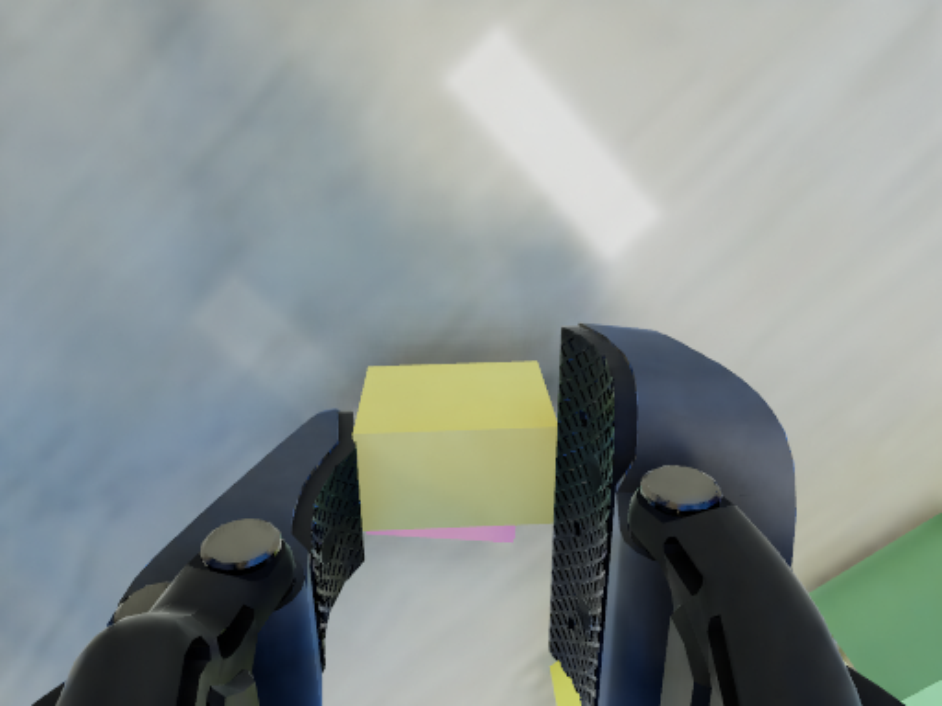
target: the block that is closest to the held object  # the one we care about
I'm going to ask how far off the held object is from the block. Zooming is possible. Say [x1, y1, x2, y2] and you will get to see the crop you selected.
[160, 160, 700, 700]
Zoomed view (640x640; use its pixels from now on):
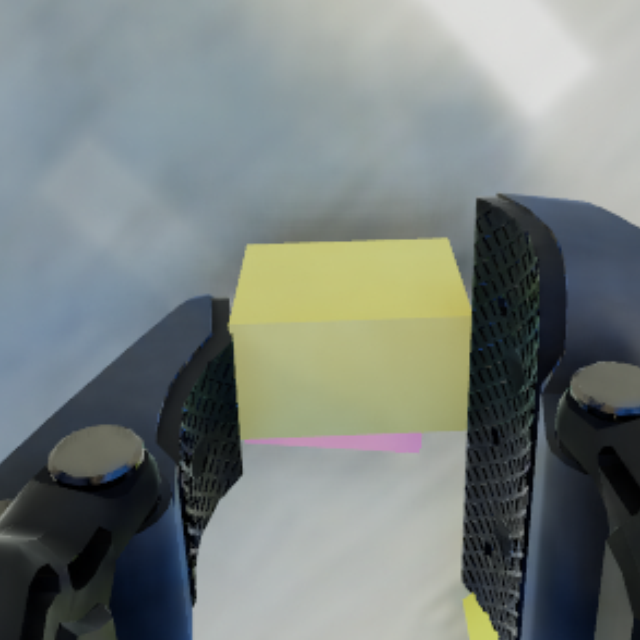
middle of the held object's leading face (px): x=349, y=291
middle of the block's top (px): x=338, y=386
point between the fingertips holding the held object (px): x=351, y=323
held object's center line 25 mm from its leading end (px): x=352, y=375
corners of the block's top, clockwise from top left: x=250, y=314, x=437, y=327, x=420, y=453, x=243, y=443
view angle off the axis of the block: 31.3°
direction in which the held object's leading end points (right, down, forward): [-0.03, -0.36, 0.93]
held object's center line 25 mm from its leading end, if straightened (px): x=352, y=375
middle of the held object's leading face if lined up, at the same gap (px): x=338, y=392
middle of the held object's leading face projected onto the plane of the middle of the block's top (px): x=349, y=287
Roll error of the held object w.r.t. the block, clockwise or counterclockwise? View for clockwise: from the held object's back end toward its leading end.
counterclockwise
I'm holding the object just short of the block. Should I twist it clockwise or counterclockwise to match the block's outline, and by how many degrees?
Clockwise, 6.9 degrees.
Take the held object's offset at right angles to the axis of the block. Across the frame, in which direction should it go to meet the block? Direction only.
left
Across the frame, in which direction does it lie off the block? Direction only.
right
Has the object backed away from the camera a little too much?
No
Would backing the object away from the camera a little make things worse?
No
